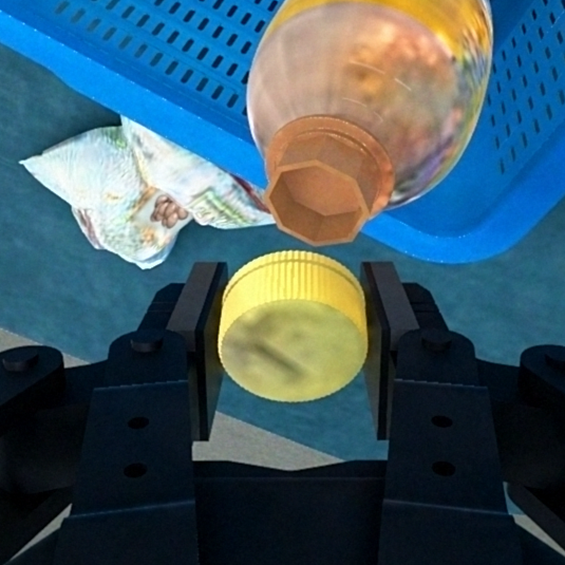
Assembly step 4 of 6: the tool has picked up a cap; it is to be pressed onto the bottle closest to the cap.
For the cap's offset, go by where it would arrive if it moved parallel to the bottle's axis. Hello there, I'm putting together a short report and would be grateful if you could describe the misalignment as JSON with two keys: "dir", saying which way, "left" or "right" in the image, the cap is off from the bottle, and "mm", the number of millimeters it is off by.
{"dir": "right", "mm": 4}
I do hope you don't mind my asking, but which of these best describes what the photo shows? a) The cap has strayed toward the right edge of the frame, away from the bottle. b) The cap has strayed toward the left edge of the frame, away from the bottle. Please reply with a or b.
a
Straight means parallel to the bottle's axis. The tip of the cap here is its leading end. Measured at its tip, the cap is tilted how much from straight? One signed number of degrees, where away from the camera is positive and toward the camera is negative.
+10°
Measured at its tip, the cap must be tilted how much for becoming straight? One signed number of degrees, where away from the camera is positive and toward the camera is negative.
-10°
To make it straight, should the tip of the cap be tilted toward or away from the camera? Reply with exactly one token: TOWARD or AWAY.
TOWARD
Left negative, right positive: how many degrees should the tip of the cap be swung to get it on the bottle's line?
14°
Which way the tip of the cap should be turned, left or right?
It should be turned to the right.
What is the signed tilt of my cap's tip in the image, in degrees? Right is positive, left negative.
-14°
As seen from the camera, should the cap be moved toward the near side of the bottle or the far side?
near
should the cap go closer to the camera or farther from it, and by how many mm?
closer to the camera, 10 mm
